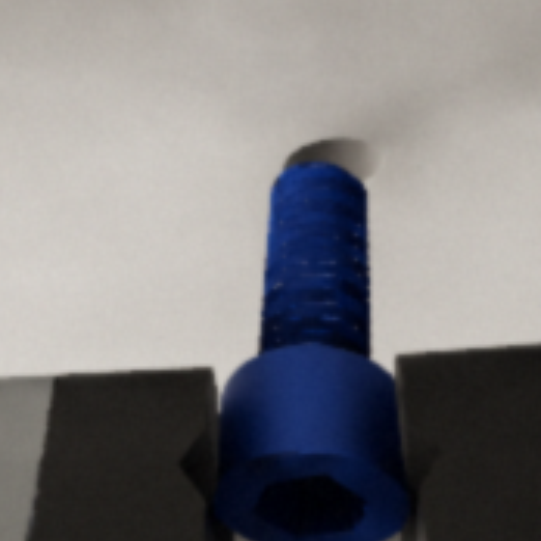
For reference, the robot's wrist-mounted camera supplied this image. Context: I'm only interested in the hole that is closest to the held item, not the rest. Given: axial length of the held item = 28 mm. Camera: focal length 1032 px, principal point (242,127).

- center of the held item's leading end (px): (318,194)
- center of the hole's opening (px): (333,166)
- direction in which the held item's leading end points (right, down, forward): [0.07, -0.65, 0.76]
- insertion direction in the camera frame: [-0.07, -0.83, 0.56]
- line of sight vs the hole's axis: 59°
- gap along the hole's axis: 6.8 mm
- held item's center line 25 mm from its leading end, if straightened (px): (357,503)
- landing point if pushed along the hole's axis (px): (310,127)
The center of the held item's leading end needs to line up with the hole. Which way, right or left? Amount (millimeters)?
right, 1.6 mm
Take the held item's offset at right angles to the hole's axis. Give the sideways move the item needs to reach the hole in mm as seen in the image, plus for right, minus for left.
+1.6 mm
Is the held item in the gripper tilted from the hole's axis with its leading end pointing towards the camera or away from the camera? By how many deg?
away, 17°
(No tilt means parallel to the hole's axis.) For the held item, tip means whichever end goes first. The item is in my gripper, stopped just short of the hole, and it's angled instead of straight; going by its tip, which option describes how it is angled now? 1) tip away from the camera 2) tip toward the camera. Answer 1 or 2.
1
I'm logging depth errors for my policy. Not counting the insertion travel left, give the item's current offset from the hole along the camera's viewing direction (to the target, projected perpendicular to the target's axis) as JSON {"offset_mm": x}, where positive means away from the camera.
{"offset_mm": -7.0}
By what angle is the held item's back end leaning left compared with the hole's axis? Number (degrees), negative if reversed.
+6
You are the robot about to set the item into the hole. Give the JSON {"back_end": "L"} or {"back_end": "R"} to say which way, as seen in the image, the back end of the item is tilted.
{"back_end": "L"}
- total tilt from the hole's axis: 18°
